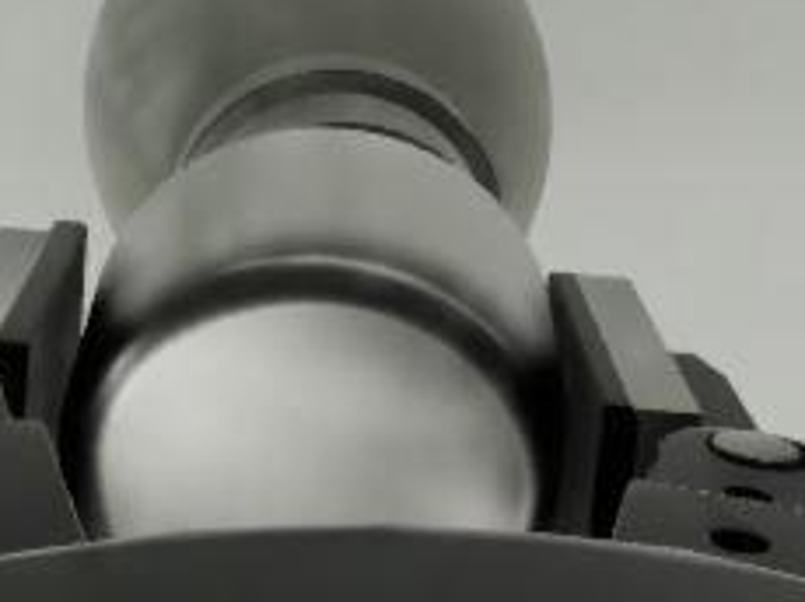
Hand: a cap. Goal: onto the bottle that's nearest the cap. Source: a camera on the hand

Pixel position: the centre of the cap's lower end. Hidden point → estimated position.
(323, 333)

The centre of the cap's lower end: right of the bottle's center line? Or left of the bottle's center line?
left

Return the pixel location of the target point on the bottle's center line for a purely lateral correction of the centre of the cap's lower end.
(351, 357)

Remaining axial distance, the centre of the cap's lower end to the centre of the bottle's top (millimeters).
Hard to tell from nearly end-on: probably 16 to 38 mm. A side view would help.

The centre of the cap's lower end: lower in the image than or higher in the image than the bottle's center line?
higher

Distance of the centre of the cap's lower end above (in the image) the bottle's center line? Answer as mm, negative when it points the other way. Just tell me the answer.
2.2

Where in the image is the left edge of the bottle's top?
(177, 285)

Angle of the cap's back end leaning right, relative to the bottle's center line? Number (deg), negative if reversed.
-3

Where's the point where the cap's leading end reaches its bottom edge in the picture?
(326, 529)

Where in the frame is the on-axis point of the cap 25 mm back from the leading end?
(315, 483)

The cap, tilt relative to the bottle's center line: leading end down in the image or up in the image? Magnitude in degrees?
up, 10 degrees

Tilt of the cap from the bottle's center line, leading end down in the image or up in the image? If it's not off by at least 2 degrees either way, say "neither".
up

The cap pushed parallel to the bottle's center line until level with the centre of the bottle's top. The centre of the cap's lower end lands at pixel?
(317, 261)

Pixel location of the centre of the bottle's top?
(342, 282)

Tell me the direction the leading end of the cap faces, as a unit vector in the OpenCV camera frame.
[-0.02, -0.39, 0.92]

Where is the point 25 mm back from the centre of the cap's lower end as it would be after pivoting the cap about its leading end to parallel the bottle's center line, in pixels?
(330, 428)
